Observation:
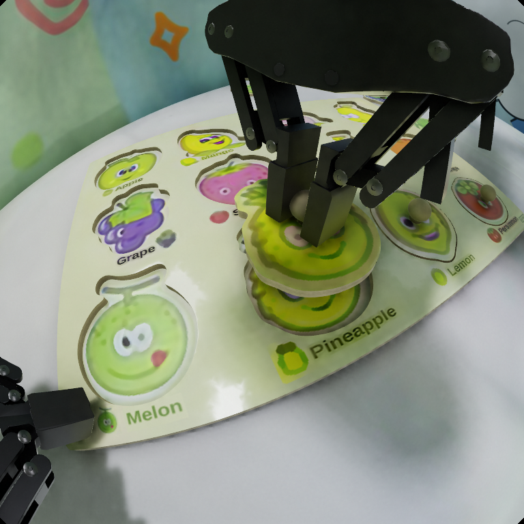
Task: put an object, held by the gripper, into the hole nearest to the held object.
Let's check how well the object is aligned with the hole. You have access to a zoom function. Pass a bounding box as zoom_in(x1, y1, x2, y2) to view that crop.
zoom_in(130, 110, 410, 390)
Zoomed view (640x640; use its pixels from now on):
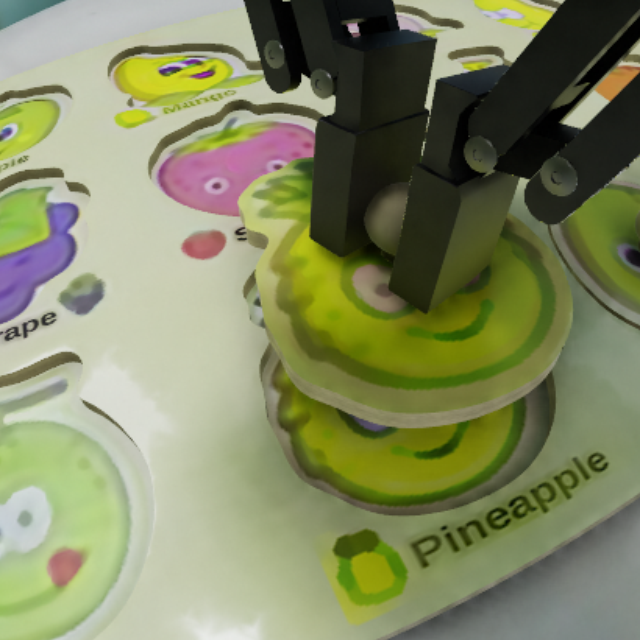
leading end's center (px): (393, 264)
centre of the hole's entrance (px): (391, 344)
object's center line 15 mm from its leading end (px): (398, 193)
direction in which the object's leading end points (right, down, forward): [0.06, 0.61, 0.79]
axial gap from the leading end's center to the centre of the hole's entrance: 13 mm
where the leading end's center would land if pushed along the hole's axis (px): (389, 313)
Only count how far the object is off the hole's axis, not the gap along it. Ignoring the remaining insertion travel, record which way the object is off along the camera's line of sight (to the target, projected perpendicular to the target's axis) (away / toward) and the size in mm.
Away, 7 mm
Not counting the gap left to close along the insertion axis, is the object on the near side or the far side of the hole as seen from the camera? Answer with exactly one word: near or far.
far
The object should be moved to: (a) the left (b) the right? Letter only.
b
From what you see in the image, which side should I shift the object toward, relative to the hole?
The right
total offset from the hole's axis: 7 mm
